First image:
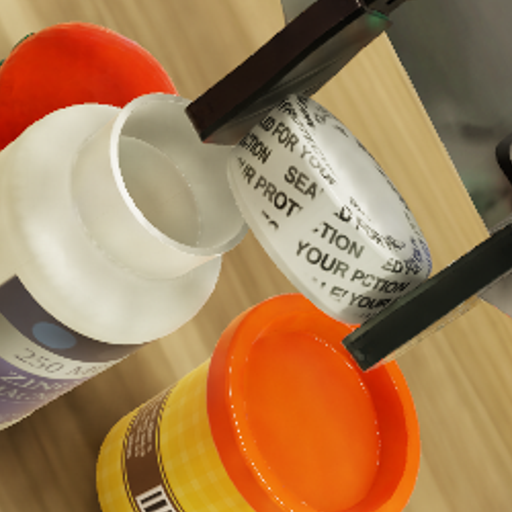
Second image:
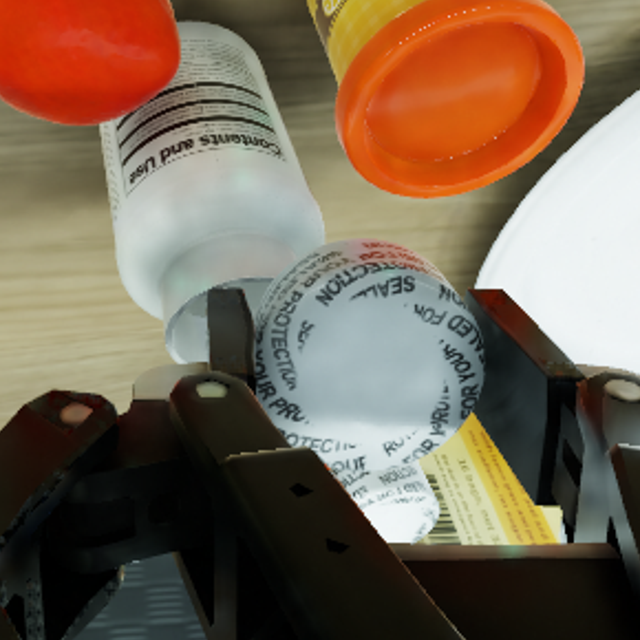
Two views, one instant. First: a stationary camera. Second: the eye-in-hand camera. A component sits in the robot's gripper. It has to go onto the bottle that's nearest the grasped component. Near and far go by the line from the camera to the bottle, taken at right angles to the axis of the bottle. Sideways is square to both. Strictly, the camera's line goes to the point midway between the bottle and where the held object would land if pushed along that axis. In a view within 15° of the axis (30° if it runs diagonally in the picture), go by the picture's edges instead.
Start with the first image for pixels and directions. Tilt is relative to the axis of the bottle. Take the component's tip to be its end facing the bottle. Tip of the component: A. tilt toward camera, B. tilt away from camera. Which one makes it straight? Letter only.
B

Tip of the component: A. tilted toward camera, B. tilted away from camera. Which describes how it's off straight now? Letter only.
A

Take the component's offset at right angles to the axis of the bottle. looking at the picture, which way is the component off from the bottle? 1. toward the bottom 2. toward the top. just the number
1

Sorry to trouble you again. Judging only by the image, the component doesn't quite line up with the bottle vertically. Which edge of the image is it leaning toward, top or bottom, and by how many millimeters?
Bottom, 21 mm

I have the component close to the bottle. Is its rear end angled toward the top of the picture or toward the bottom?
Top

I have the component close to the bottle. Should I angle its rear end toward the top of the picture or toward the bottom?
Bottom

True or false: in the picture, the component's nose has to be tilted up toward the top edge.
True

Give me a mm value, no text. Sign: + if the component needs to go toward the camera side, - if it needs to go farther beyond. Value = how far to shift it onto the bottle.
5

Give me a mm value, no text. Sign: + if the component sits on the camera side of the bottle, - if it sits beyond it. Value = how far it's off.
-5
